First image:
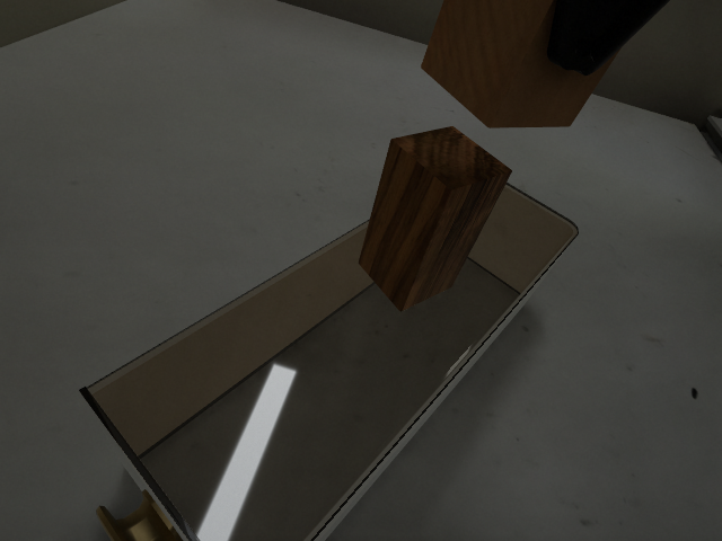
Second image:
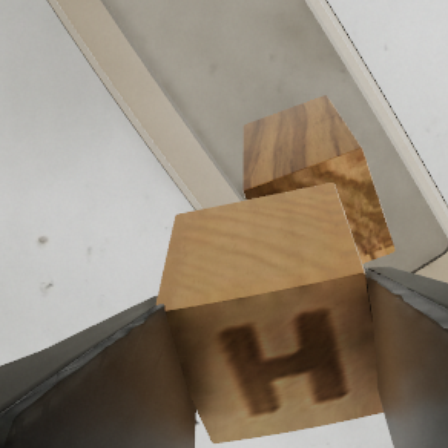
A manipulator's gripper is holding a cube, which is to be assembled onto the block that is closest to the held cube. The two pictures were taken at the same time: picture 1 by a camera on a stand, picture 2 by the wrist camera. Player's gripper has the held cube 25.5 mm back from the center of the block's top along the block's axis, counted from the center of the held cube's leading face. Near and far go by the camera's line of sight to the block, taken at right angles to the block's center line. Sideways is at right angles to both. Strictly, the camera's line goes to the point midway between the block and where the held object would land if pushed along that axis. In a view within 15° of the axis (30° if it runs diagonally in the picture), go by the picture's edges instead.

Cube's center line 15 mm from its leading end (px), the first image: (524, 36)
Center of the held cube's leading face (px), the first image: (494, 97)

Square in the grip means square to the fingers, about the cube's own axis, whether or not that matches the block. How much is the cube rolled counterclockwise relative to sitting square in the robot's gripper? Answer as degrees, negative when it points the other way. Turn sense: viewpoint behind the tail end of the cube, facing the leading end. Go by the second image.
6
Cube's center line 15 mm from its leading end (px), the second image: (274, 312)
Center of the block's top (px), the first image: (452, 154)
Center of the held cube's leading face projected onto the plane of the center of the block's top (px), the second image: (265, 211)

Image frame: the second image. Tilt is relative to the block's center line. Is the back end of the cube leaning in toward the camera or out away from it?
away

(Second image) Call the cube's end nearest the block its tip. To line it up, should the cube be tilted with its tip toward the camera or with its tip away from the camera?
Tilt it 4° with its tip away from the camera.
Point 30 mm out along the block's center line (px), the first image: (489, 58)

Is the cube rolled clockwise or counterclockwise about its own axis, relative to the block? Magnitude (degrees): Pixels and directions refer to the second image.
8 deg clockwise
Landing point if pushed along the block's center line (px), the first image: (459, 179)
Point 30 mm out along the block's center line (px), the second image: (343, 289)
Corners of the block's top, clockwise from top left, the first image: (389, 137), (453, 124), (514, 170), (451, 190)
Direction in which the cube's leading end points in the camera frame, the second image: [-0.11, -0.34, 0.93]
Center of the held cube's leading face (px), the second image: (270, 264)

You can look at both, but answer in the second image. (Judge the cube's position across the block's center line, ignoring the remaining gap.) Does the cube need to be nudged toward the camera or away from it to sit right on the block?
Away from it

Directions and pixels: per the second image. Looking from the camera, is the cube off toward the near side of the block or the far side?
Near side
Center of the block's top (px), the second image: (322, 223)

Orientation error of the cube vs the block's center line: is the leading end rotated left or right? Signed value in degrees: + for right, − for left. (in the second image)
1
